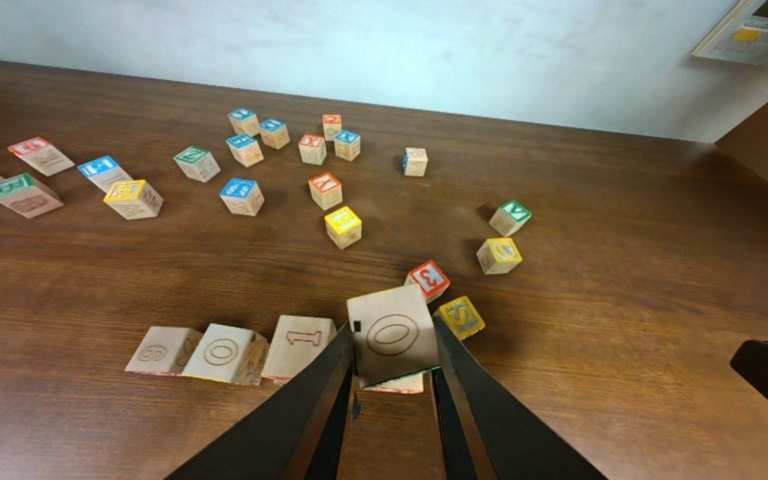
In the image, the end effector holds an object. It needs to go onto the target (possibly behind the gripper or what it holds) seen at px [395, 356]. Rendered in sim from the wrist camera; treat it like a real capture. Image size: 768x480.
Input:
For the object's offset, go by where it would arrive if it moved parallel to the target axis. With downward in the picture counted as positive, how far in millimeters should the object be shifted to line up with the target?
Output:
+2.6 mm
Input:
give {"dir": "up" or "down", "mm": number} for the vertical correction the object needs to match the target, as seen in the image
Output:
{"dir": "down", "mm": 2.6}
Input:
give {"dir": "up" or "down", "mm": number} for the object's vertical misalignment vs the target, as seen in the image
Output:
{"dir": "up", "mm": 2.6}
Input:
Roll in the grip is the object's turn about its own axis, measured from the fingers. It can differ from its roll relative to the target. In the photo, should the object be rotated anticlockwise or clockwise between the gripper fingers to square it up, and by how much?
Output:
It should be rotated 15° clockwise between the fingers.
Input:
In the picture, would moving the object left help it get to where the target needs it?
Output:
No
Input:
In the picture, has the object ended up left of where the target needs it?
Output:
Yes
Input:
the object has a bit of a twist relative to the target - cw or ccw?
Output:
ccw
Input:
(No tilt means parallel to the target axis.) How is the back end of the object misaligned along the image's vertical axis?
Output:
Tilted down
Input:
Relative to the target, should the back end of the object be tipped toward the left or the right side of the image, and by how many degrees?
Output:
Toward the right side, 5 degrees
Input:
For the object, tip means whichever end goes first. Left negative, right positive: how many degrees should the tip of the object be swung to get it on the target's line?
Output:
-5°
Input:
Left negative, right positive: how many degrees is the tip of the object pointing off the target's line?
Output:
5°
